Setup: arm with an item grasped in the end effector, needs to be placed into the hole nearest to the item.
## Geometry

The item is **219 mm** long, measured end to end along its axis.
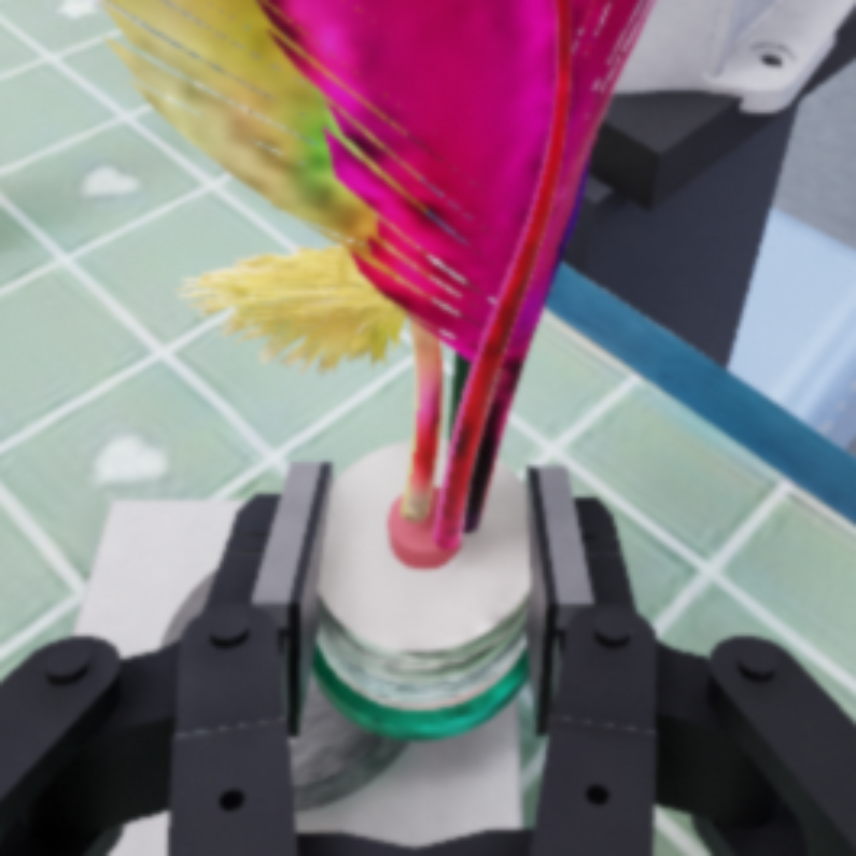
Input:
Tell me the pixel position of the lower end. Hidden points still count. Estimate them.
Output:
[426, 617]
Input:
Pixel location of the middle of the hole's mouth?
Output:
[299, 659]
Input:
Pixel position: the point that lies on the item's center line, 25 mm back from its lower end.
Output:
[426, 536]
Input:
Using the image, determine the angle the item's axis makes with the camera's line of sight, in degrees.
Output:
28
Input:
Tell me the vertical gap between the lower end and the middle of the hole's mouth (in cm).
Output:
1.7
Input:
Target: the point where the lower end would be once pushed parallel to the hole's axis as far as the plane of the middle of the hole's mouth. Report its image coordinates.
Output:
[424, 666]
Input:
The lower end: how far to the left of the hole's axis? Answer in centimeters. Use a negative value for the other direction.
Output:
-2.3
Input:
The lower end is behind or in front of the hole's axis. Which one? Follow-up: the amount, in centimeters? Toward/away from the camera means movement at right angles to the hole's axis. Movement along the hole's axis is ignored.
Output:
0.4 cm in front
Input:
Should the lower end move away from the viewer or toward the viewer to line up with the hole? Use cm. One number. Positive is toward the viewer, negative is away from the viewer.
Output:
-0.4
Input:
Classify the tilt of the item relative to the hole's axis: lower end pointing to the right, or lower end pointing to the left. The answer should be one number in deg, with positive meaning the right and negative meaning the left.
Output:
1
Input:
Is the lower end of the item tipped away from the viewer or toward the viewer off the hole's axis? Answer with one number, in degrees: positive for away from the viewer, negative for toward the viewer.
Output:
1
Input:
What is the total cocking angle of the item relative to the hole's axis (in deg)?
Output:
1
